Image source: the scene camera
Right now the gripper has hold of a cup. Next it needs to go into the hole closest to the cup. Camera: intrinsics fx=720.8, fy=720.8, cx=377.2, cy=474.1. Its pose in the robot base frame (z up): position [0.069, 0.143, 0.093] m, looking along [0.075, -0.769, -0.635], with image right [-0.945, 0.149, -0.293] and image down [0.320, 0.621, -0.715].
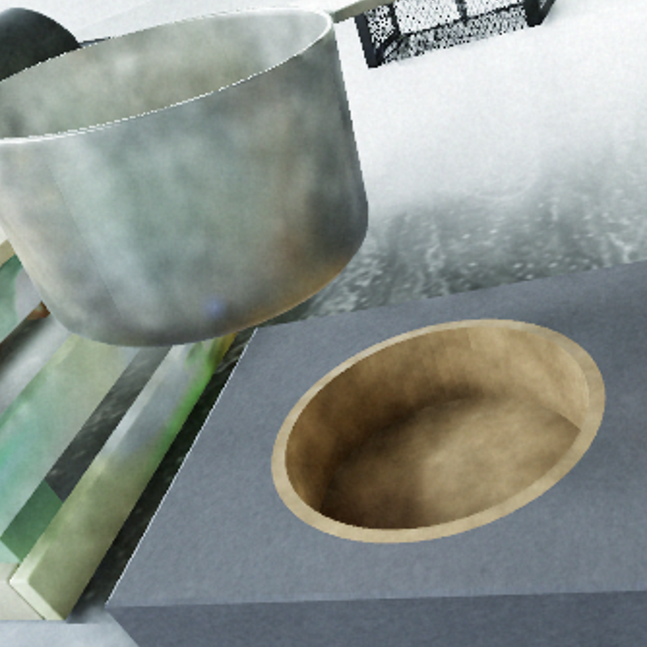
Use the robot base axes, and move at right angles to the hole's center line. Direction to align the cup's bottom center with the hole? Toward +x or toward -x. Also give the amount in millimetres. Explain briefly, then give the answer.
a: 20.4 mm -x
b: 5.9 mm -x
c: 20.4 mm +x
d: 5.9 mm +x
Move to the right ≈ 19.7 mm, along [-1.00, -0.09, 0.00]
Move away from the viewer ≈ -7.9 mm, along [0.09, -1.00, 0.00]
x: 19.7 × -1.0 + -7.9 × 0.09 = -20.4 mm
=> a

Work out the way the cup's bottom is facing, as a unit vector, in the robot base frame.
[0.11, -0.05, -0.99]

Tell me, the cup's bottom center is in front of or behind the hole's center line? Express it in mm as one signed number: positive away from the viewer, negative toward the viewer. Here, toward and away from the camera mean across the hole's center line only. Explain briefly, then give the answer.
Bottom at (215, 265), hole at (429, 414)
Gap along the axis ≈ 29.7 mm
Pushed straight in, it lands at (297, 435)
Its miss has a component of 30.1 px away from the viewer
Scale that way ≈ 3.79 px/mm
Offset = 30.1 / 3.79 = 7.9 mm
=> 7.9

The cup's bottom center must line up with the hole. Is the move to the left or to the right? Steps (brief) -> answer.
Bottom at (215, 265), hole at (429, 414)
Gap along the axis ≈ 29.7 mm
Pushed straight in, it lands at (297, 435)
Its miss has a component of 129.3 px to the left
Scale that way ≈ 6.55 px/mm
Offset = 129.3 / 6.55 = 19.7 mm
=> right

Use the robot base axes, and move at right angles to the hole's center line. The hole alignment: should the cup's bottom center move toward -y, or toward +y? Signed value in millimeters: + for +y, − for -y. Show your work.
Move to the right ≈ 19.7 mm, along [-1.00, -0.09, 0.00]
Move away from the viewer ≈ -7.9 mm, along [0.09, -1.00, 0.00]
y: 19.7 × -0.09 + -7.9 × -1.0 = 6.1 mm
=> 6.1

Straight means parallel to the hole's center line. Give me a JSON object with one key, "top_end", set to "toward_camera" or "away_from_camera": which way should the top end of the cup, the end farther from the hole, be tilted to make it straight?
{"top_end": "away_from_camera"}

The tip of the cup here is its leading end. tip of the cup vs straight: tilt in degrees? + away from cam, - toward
+3°

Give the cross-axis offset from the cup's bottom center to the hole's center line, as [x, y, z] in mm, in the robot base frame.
[-20.4, 6.1, 0.0]

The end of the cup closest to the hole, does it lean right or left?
It leans left.

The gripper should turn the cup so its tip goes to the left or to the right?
So the tip goes to the right.
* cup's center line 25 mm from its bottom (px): (137, 53)
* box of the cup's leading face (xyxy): [62, 196, 367, 356]
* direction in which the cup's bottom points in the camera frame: [0.18, 0.72, 0.68]
